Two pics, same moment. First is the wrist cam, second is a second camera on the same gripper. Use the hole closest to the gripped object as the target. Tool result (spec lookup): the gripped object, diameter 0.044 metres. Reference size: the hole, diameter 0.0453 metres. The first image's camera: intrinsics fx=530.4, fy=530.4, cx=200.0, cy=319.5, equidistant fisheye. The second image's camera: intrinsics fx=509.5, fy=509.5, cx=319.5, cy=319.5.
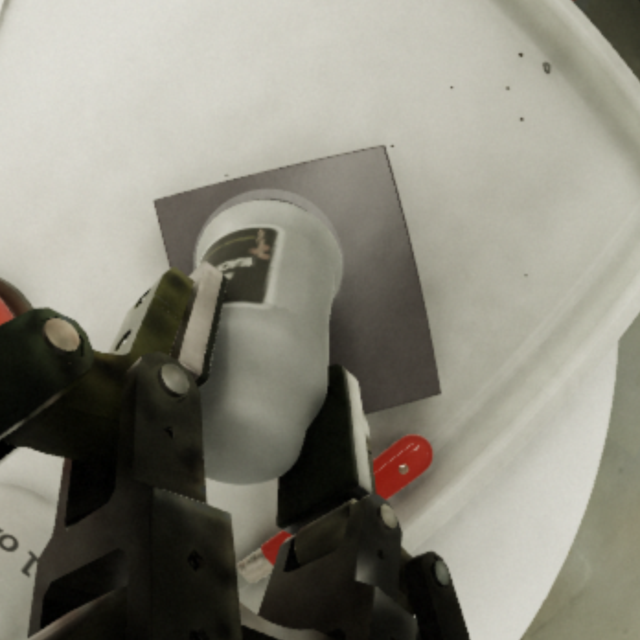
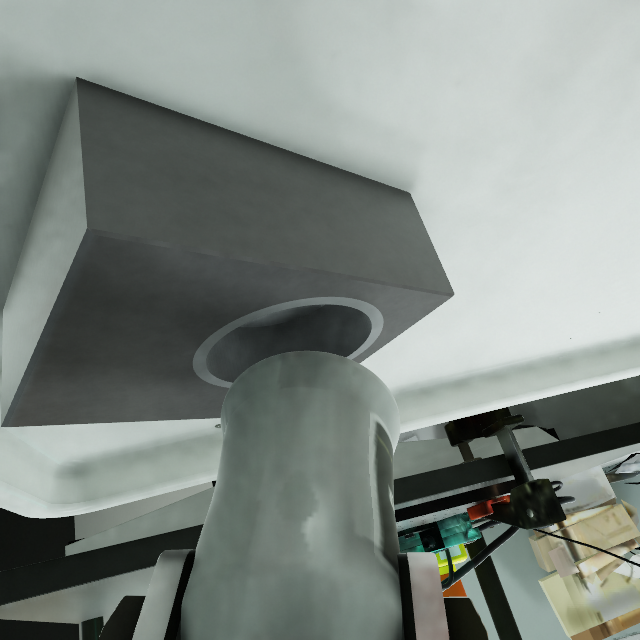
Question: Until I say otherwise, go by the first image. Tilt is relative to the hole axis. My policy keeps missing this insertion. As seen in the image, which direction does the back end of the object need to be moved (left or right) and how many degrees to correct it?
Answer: Right, 8 degrees
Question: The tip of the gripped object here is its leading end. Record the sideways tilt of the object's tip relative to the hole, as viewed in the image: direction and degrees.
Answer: Right, 8°
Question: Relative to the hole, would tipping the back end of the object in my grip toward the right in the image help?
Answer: Yes
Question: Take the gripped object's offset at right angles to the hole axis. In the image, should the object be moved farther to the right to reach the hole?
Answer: Yes
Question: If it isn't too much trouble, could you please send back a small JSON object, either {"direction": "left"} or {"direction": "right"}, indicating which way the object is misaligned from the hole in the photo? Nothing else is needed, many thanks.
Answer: {"direction": "left"}
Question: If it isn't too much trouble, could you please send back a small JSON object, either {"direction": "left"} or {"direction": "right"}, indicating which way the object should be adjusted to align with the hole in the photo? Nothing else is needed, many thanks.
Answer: {"direction": "right"}
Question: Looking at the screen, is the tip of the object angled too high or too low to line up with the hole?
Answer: Too high
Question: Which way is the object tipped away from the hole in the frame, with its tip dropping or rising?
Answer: rising
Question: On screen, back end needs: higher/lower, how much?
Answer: Higher, 34°
